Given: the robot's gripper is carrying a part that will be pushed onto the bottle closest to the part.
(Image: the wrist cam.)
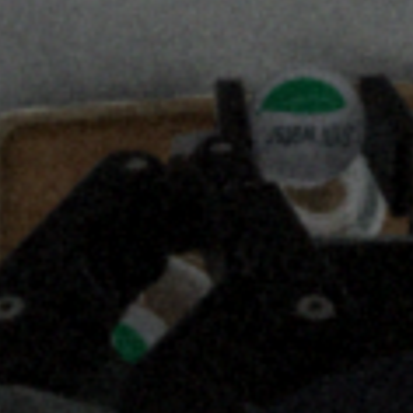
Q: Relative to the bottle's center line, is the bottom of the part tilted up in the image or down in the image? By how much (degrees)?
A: 2° up
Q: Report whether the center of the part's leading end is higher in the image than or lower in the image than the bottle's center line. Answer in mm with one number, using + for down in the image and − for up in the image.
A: -12.1
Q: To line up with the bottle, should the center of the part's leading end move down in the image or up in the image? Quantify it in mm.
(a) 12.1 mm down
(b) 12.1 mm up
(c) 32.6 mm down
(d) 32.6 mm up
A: a
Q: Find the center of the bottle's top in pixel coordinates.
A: (318,176)
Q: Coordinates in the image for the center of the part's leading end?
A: (299,129)
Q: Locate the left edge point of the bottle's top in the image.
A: (274,176)
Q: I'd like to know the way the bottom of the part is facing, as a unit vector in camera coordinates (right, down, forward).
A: [0.06, 0.23, 0.97]
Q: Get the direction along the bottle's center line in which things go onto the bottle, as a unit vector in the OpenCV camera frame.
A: [0.13, 0.26, 0.96]
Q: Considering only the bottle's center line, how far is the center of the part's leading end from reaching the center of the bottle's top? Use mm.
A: Unclear when looking along the axis: about 7 to 31 mm. A look from the side would help.
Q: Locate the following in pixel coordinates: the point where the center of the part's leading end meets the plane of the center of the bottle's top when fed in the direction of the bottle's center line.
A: (297,135)
